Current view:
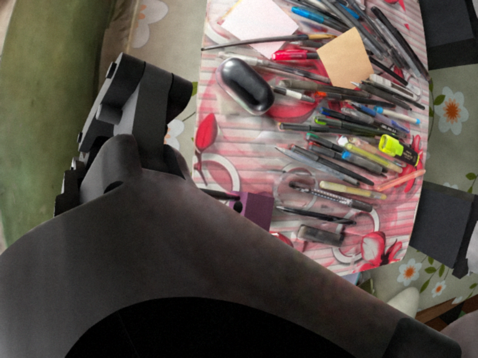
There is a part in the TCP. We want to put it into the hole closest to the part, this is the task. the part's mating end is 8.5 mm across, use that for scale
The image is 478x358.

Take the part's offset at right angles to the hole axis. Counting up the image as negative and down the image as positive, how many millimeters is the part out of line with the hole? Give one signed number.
-9.5 mm
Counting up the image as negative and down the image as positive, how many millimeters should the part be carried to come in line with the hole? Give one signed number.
+9.5 mm
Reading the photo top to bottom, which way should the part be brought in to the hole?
Toward the bottom
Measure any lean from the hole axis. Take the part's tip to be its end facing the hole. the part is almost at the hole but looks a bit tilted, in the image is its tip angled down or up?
its tip is angled up.
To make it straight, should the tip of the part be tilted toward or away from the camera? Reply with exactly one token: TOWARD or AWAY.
TOWARD
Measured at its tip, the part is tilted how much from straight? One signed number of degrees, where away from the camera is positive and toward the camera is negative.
+4°
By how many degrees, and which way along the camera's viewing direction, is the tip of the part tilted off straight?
4° away from the camera
